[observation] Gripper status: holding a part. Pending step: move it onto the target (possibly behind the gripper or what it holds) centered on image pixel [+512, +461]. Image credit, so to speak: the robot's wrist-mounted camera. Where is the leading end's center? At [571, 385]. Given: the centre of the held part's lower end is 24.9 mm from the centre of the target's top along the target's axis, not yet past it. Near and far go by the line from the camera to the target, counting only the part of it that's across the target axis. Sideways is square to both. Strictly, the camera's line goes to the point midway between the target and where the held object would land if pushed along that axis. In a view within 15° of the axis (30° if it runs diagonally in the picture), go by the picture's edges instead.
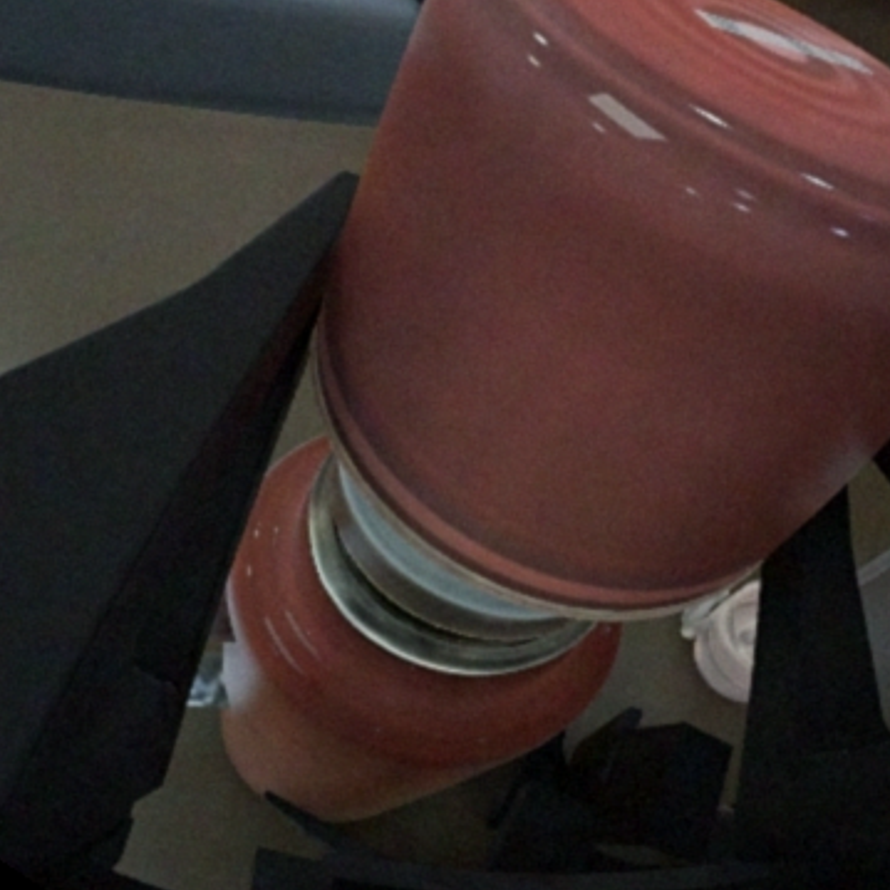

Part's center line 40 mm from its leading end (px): [728, 122]
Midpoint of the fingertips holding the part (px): [594, 282]
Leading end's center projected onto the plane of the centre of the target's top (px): [506, 483]
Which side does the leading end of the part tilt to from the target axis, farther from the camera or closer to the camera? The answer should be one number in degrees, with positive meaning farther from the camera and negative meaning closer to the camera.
0
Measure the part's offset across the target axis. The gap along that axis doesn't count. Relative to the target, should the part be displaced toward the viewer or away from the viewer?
Away from the viewer
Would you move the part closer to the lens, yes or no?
No
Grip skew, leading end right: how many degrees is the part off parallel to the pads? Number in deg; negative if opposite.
0
